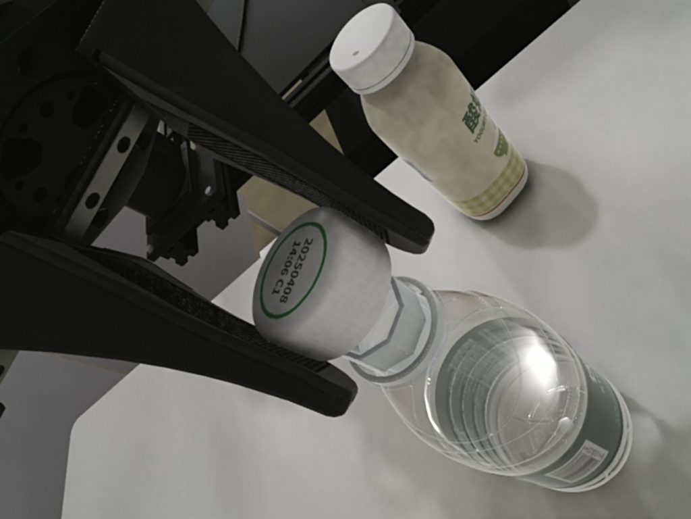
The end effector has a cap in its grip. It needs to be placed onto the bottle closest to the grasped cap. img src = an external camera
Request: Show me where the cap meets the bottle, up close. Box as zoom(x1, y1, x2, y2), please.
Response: zoom(270, 150, 570, 450)
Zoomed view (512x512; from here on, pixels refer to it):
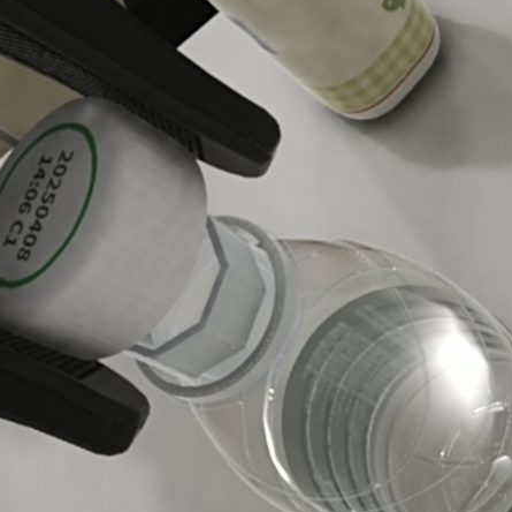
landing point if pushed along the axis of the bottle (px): x=204, y=293
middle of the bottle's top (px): x=155, y=277
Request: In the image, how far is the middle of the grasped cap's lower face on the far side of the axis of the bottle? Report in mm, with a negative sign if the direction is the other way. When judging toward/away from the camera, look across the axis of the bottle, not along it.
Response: -10
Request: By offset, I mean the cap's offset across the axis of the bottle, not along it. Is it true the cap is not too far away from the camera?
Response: Yes
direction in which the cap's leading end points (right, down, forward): [0.72, 0.41, 0.55]
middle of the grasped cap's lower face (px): x=121, y=246
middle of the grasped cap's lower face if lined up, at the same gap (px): x=72, y=232
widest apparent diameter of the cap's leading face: 239 px
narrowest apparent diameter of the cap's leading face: 137 px
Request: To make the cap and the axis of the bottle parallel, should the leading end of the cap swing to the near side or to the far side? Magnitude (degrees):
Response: 9° to the far side
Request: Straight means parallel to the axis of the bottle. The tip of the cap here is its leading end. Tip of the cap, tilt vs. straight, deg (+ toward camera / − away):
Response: 9°
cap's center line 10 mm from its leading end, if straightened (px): x=70, y=217
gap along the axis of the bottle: 19 mm
